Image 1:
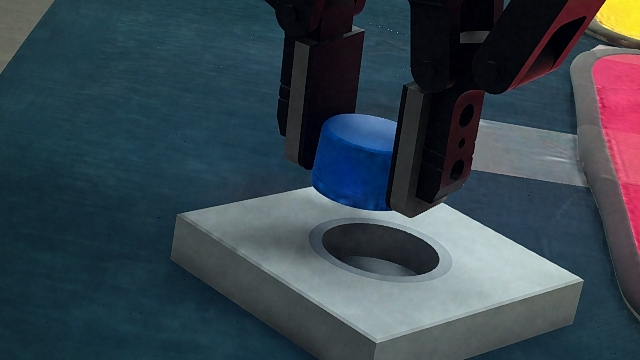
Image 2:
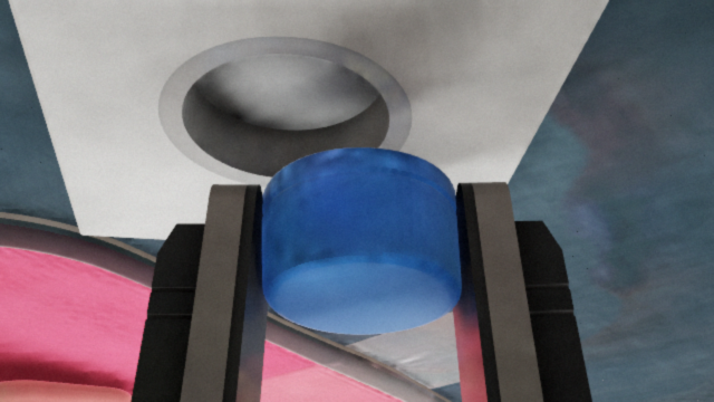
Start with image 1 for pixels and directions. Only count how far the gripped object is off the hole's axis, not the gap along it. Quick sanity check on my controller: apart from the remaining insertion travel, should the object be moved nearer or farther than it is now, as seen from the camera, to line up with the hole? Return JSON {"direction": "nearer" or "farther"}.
{"direction": "nearer"}

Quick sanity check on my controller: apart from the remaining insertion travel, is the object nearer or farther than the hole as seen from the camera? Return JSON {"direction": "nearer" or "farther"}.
{"direction": "farther"}

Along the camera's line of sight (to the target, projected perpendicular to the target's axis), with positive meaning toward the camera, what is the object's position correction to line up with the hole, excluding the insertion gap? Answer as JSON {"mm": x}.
{"mm": 8.9}

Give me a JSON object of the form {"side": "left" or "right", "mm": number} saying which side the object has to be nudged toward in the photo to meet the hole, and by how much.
{"side": "right", "mm": 7.8}

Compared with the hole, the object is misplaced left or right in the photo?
Left
